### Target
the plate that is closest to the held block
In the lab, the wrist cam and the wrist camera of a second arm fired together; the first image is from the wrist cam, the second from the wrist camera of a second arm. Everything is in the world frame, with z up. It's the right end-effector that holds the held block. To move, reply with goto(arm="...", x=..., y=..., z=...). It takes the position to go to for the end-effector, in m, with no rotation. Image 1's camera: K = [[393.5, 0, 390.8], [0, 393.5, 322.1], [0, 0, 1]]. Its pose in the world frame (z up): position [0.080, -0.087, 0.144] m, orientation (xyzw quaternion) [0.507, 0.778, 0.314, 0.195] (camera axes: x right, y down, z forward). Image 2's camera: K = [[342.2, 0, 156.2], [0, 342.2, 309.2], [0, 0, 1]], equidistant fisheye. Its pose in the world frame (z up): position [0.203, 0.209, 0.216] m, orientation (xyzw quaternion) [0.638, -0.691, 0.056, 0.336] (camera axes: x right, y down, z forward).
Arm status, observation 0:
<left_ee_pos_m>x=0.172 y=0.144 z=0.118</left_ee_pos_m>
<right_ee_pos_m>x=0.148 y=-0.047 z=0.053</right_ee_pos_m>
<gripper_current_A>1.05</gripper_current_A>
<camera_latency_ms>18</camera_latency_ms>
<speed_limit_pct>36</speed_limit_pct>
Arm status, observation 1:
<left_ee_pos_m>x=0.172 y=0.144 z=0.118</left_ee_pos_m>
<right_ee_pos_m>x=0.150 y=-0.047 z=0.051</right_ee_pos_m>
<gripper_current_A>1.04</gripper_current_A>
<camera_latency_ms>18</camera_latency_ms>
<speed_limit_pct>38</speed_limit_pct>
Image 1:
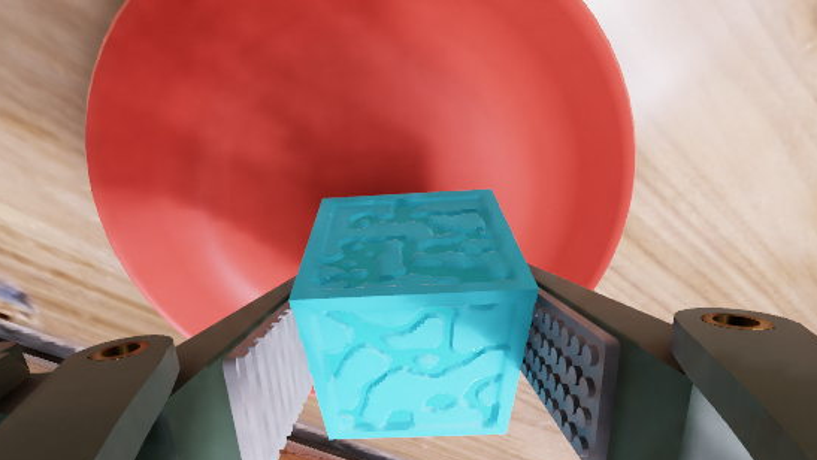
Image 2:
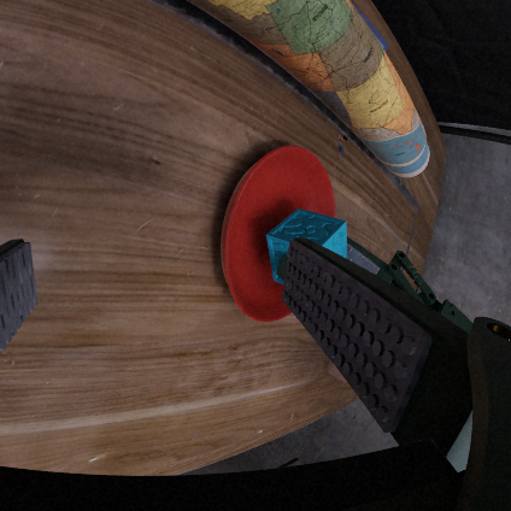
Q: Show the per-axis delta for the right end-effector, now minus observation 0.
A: x=0.002 y=0.000 z=-0.002
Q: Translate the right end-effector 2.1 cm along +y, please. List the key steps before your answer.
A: Now at x=0.150 y=-0.047 z=0.051
Move by x=0.000 y=0.021 z=0.000
x: 0.150 + 0.000 = 0.150
y: -0.047 + 0.021 = -0.026
z: 0.051 + 0.000 = 0.051
Answer: goto(arm="right", x=0.150, y=-0.026, z=0.051)
